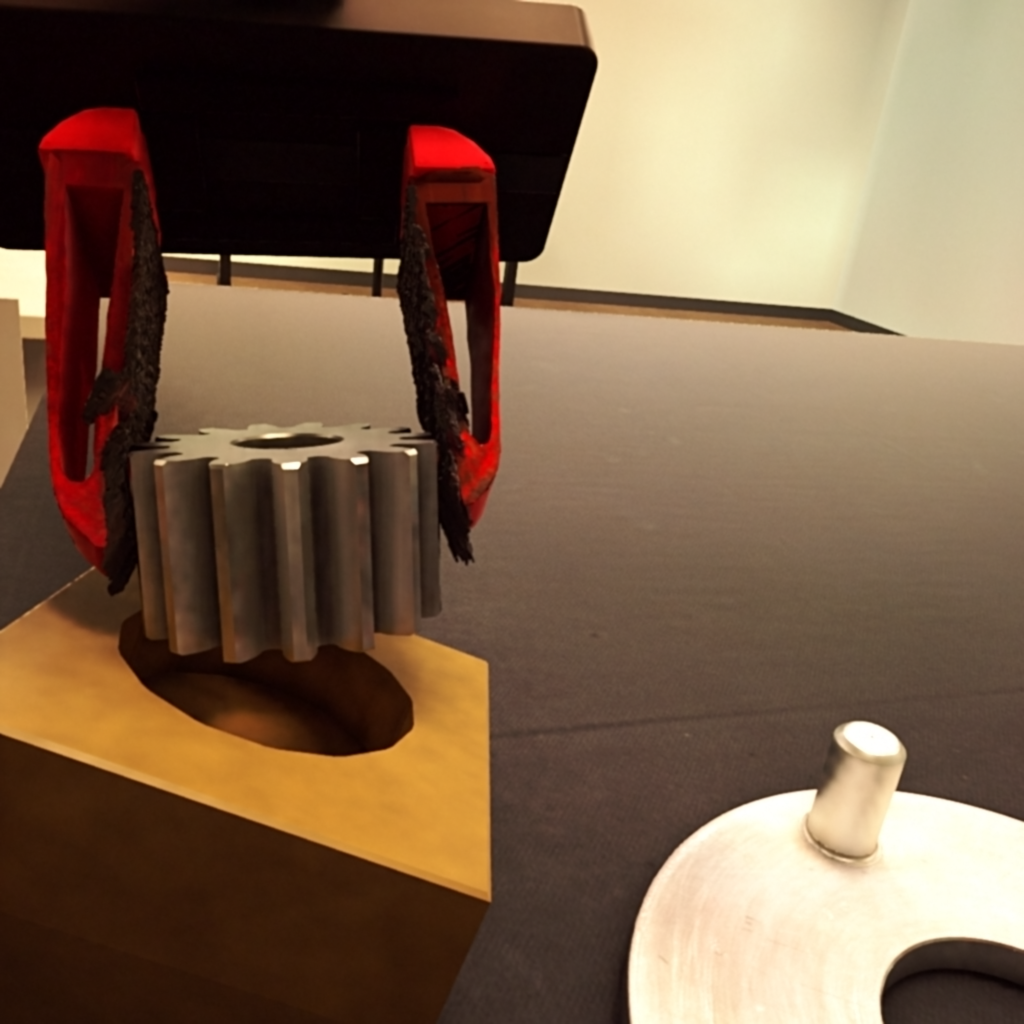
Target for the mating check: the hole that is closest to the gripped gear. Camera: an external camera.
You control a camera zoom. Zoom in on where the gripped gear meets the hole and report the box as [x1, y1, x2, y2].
[0, 370, 540, 910]
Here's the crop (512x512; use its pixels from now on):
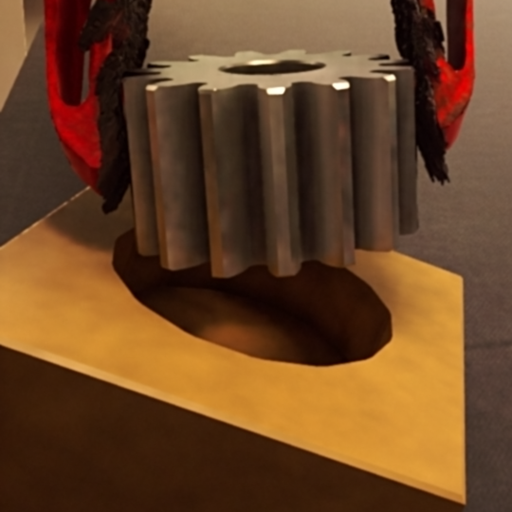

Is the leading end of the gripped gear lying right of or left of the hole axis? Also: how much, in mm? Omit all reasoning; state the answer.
0.2 mm right

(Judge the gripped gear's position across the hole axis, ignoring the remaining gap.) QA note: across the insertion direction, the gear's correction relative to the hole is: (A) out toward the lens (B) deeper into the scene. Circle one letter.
A

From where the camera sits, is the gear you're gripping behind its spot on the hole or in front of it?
Behind

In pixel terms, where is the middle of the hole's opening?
(259, 284)

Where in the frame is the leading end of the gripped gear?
(281, 229)

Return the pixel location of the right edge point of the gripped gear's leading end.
(419, 224)

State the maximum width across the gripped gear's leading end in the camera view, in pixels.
282

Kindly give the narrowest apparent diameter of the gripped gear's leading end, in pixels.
85

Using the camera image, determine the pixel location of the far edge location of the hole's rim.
(278, 234)

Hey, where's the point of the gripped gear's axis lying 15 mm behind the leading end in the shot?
(276, 134)

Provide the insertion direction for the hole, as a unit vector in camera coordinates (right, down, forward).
[-0.38, 0.91, 0.19]

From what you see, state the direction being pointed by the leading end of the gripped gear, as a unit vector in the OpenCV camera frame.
[0.01, 0.98, 0.21]

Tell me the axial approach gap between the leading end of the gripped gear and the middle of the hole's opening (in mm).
8.8

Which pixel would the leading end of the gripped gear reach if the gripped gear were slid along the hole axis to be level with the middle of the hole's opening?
(262, 279)

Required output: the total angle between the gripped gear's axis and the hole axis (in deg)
23
